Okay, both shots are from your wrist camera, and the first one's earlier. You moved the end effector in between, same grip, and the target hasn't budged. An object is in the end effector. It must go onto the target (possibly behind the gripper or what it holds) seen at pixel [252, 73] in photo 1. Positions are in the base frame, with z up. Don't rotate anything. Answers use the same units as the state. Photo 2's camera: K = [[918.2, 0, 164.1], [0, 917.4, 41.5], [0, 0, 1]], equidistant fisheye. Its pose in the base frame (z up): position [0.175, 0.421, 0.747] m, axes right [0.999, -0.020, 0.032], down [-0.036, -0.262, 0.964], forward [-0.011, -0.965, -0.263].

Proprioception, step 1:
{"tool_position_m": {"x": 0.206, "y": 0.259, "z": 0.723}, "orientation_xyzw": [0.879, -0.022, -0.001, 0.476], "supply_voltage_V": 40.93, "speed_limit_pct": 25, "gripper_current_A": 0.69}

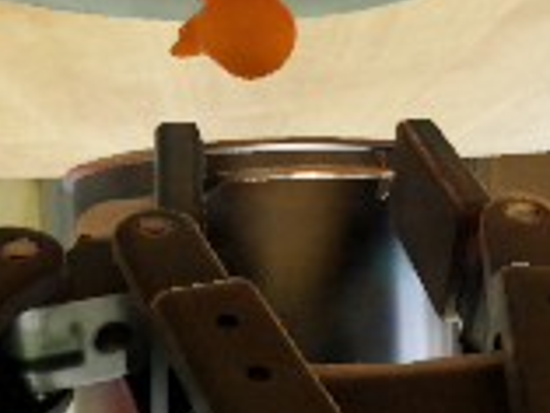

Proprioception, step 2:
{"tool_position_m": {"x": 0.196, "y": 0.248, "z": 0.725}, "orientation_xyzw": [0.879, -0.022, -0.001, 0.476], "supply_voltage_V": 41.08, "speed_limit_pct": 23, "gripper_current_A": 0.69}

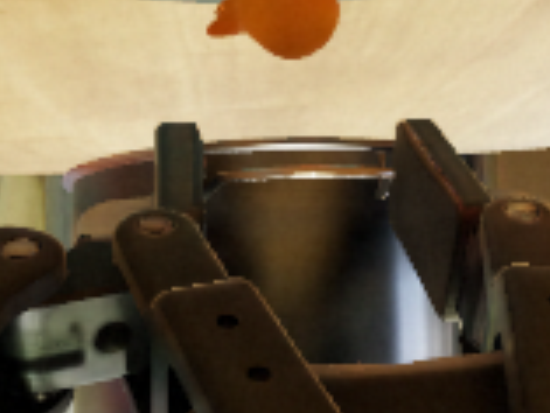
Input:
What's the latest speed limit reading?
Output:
23%
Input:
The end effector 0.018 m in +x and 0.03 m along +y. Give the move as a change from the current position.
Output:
{"x": 0.018, "y": 0.030, "z": 0.000}
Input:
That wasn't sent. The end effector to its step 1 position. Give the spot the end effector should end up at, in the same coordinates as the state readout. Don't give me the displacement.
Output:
{"x": 0.206, "y": 0.259, "z": 0.723}
